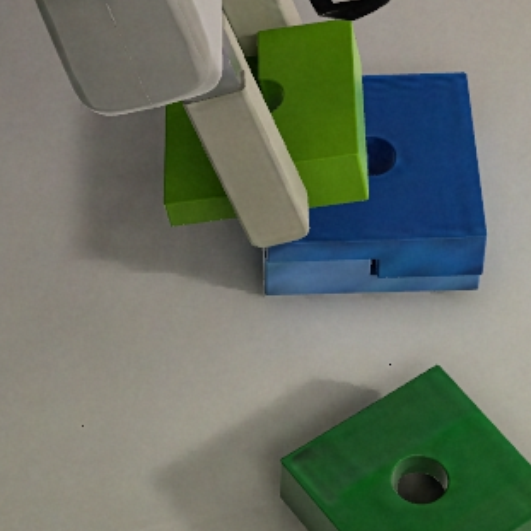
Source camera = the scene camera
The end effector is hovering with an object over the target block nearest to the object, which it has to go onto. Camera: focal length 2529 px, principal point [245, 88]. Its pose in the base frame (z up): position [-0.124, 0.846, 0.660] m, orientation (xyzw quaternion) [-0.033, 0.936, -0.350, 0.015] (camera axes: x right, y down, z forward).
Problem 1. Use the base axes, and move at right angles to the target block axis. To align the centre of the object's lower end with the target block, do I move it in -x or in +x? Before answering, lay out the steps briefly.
Move right ≈ 32.0 mm, along [-1.00, -0.03, 0.00]
Move away from the camera ≈ 24.4 mm, along [0.03, -1.00, 0.00]
x: 32.0 × -1.0 + 24.4 × 0.03 = -31.3 mm
So: -x
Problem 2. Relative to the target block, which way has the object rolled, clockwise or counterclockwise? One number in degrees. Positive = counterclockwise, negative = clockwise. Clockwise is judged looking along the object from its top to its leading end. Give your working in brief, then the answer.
Across its leading end, its midline runs from [171, 156] to [365, 129]
Matched to the target block, that would run from [171, 158] to [364, 128]
So it's rolled about 1° clockwise
So: -1
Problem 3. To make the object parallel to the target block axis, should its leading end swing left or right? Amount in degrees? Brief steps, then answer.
Leading end at [267, 143]
10 mm back along its center line: [261, 120]
If it were straight, that would be at [267, 122]
The difference has a component of 6.1 px left
At about 3.3 px/mm, that's 6.1 / 3.3 = 1.8 mm
Its top leans asin(1.8 / 10) = 10° that way, so its leading end points right
So: Left, 10 deg
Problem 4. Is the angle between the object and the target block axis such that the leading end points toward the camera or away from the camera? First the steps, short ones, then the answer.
Leading end at [267, 143]
10 mm back along its center line: [261, 120]
If it were straight, that would be at [267, 122]
The difference has a component of 2.1 px away from the camera
At about 2.52 px/mm, that's 2.1 / 2.52 = 0.8 mm
Its top leans asin(0.8 / 10) = 5° that way, so its leading end points toward the camera
So: Toward
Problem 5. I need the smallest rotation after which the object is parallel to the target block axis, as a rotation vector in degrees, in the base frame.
[-4, -11, 0]
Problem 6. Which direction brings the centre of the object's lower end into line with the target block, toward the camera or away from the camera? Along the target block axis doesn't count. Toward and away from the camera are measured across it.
Away
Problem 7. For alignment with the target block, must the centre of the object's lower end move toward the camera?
No
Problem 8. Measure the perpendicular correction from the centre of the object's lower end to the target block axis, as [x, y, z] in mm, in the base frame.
[-31.2, -25.4, 0.0]
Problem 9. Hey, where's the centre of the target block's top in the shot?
[369, 155]
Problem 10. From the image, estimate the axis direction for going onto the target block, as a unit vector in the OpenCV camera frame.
[0.00, 0.66, 0.76]
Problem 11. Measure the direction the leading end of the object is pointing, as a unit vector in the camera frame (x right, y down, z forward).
[0.19, 0.71, 0.68]
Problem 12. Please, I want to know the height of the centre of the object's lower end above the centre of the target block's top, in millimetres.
33.9 mm
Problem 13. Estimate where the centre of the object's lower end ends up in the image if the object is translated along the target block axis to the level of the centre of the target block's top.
[267, 212]
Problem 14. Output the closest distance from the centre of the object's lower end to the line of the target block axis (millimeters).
40.2 mm
